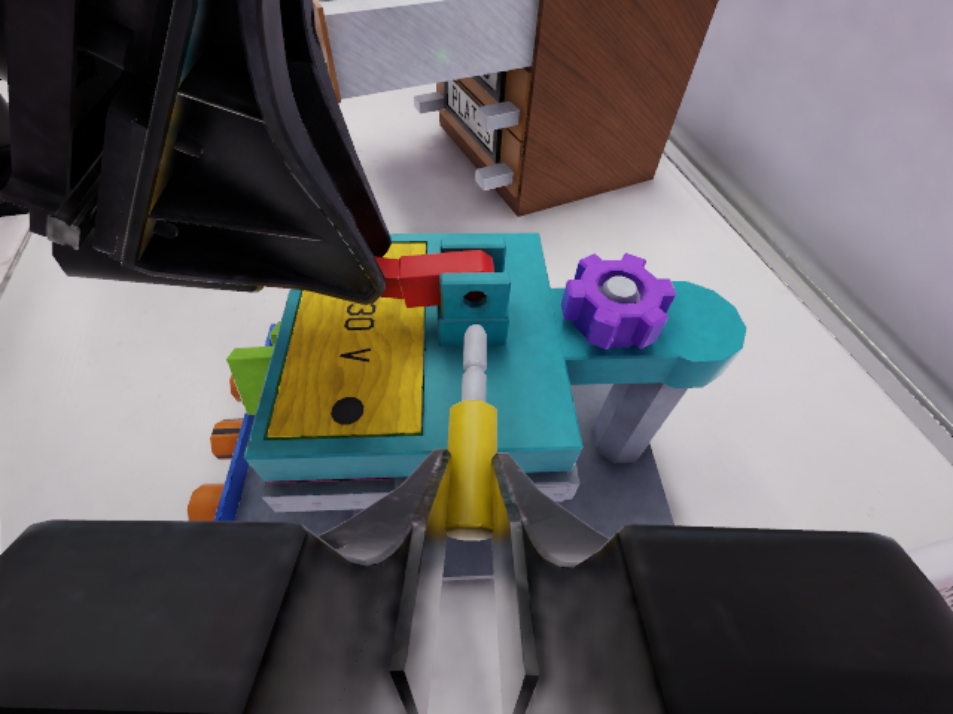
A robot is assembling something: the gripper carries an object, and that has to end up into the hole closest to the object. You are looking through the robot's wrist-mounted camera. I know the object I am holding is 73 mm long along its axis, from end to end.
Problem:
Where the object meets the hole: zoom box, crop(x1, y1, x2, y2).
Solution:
crop(400, 270, 580, 450)
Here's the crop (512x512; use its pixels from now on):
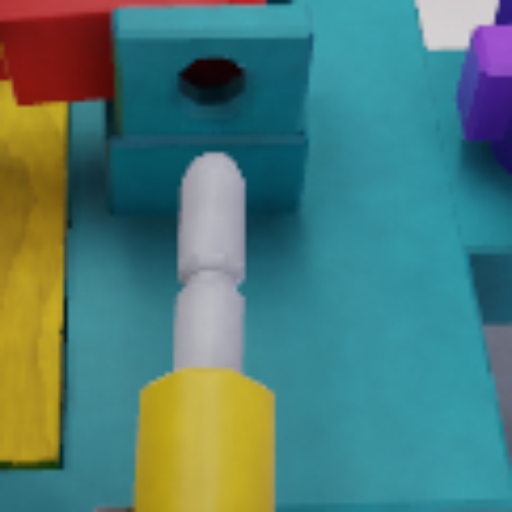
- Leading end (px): x=214, y=163
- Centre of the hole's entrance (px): x=212, y=88
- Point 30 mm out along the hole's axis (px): x=220, y=256
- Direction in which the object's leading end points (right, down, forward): [0.02, -0.83, 0.56]
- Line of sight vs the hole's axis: 46.5°
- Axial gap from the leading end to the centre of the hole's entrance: 21.0 mm
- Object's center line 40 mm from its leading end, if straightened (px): x=225, y=438
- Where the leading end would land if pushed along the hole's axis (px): x=209, y=48
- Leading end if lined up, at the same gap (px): x=217, y=202
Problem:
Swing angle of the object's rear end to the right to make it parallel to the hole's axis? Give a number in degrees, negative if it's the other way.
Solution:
3.3
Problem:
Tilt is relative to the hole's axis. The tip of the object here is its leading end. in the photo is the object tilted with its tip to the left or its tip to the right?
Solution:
right
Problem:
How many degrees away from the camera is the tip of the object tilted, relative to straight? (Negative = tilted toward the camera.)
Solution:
-2.7°
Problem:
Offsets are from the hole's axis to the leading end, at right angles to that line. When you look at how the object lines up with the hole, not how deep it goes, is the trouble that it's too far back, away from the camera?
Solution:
No
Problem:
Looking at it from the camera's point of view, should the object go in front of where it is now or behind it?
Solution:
behind
